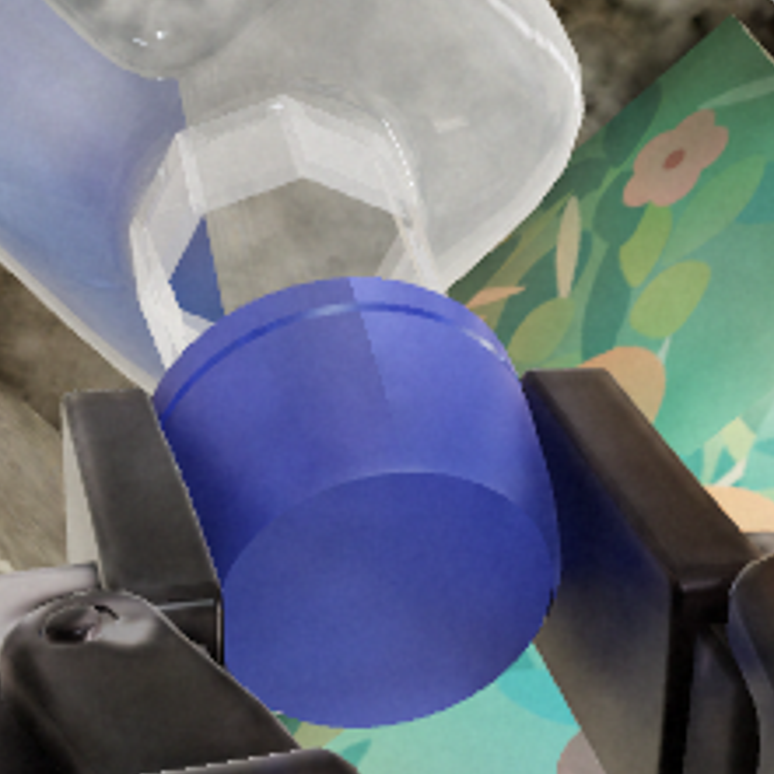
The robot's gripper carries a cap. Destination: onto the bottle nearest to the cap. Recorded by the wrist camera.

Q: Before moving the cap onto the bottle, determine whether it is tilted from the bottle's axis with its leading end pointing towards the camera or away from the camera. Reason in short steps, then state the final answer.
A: If it were straight, the cap would be seen about 29° from end-on
It's seen about 39° from end-on
Its back end leans 39 - 29 = 10° away from the camera, so its leading end points towards the camera
Answer: Towards
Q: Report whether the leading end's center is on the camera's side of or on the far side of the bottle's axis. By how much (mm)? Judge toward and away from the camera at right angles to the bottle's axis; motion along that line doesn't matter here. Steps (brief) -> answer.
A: Leading end at (326, 431), bottle at (294, 305)
Gap along the axis ≈ 7.0 mm
Pushed straight on, it lands at (316, 393)
Its miss has a component of 90.4 px away from the camera
Scale that way ≈ 10.57 px/mm
Offset = 90.4 / 10.57 = 8.6 mm
Answer: Far side, 8.6 mm
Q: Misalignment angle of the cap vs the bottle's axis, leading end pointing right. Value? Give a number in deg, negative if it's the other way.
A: -1
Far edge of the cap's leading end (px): (366, 569)
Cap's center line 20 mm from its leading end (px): (380, 591)
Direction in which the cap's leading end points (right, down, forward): [-0.06, -0.53, 0.85]
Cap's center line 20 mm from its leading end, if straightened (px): (363, 556)
